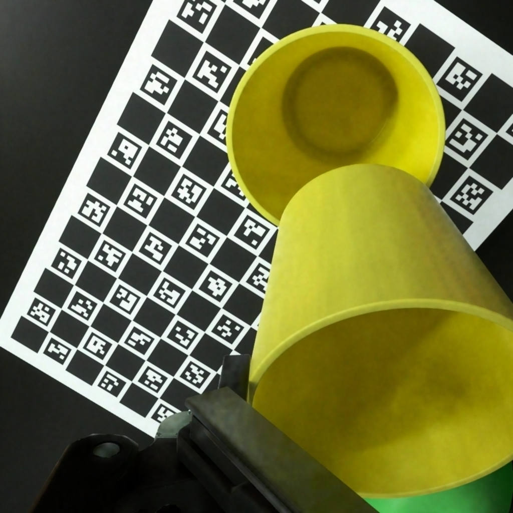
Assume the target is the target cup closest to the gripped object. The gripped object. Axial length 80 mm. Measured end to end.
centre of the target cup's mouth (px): [332, 141]
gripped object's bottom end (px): [358, 232]
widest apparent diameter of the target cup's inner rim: 207 px
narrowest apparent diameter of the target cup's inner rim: 202 px
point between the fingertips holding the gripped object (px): [379, 374]
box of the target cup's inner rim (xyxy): [232, 32, 438, 235]
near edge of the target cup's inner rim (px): [340, 31]
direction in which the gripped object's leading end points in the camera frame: [0.02, -0.61, 0.79]
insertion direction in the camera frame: [0.16, -0.39, 0.91]
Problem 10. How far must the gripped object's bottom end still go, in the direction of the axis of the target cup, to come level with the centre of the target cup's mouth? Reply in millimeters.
Unclear when looking along the axis: about 2 to 25 mm. A look from the side would help.
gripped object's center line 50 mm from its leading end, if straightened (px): [357, 294]
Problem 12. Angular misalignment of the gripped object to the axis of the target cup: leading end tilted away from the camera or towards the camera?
towards
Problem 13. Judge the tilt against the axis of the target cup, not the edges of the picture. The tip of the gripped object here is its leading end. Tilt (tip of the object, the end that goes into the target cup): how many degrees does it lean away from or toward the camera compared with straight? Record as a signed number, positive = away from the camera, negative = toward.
-14°
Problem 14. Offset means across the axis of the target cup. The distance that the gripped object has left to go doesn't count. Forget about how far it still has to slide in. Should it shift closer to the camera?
Yes
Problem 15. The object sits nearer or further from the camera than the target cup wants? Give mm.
Further, 30.3 mm.
